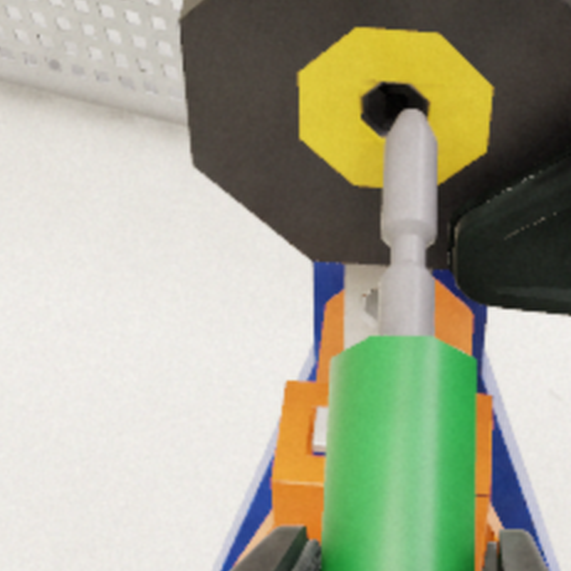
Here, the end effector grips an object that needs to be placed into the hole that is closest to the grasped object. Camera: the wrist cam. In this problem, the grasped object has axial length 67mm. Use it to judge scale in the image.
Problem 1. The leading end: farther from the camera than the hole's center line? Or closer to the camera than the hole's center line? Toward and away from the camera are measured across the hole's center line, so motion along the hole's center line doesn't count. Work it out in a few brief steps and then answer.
Leading end at [412, 115], hole at [395, 112]
Gap along the axis ≈ 3.2 mm
Pushed straight in, it lands at [412, 97]
Its miss has a component of 15.8 px closer to the camera
Scale that way ≈ 7.21 px/mm
Offset = 15.8 / 7.21 = 2.2 mm
=> closer
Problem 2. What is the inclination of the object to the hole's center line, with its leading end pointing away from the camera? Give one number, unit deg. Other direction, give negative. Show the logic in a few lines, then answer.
If it were straight, the object would be seen about 37° from end-on
It's seen about 51° from end-on
Its back end leans 51 - 37 = 14° farther from the camera, so its leading end points closer to the camera
=> -14
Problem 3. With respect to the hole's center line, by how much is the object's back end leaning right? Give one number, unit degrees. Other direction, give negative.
1
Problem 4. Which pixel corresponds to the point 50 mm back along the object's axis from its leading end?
[400, 516]
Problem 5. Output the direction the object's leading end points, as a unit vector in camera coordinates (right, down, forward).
[0.00, -0.92, 0.40]
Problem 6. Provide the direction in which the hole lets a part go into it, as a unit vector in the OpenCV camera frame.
[0.00, -0.80, 0.60]
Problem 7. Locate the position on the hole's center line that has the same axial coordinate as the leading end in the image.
[394, 130]
